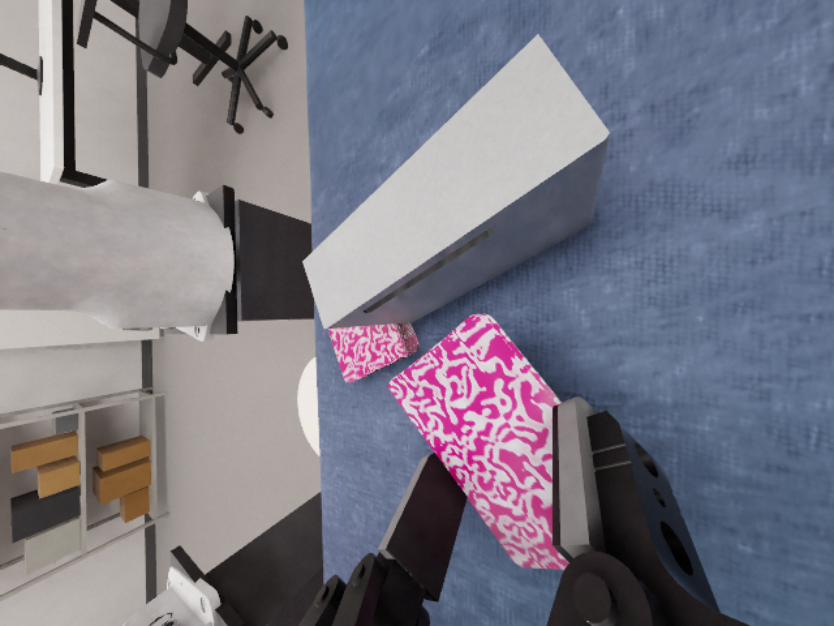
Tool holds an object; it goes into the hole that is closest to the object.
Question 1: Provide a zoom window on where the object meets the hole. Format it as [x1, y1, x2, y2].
[270, 146, 750, 626]
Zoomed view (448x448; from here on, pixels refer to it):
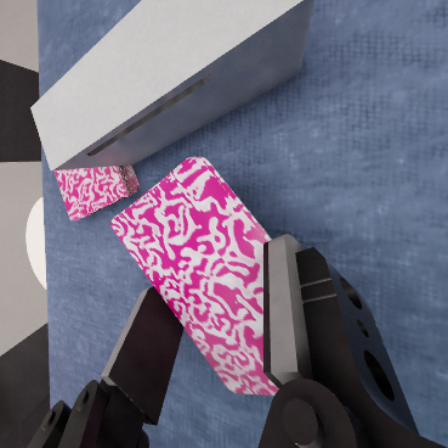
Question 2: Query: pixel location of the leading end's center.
[145, 192]
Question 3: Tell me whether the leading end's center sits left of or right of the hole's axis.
Left
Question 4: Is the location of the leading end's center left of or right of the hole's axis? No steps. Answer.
Left
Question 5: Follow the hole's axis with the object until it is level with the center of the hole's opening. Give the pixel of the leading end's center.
[122, 136]
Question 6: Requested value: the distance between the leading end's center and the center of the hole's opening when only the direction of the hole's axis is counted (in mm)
26 mm
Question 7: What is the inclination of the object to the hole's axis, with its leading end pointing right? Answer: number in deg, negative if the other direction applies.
-16
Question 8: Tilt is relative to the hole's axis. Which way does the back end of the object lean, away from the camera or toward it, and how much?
Away from the camera, 5 degrees.
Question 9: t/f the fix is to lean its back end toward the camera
true
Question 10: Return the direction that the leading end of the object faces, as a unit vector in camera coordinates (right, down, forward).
[-0.62, -0.77, 0.14]
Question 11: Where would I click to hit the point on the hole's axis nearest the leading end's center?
[165, 182]
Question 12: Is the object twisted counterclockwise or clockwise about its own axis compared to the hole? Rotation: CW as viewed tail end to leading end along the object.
Counterclockwise
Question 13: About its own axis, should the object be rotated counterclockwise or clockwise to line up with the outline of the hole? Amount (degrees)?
Clockwise, 11 degrees
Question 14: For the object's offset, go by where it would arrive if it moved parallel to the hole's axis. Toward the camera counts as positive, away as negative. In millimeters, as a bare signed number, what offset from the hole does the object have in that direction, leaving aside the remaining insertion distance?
-8
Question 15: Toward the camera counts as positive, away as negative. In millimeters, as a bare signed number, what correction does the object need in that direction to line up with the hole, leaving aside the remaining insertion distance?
8
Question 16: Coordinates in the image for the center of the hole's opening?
[139, 122]
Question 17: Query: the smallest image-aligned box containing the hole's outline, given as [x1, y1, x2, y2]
[87, 74, 209, 156]
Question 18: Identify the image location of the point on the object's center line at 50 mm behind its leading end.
[228, 297]
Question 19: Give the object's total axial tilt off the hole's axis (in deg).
17 degrees
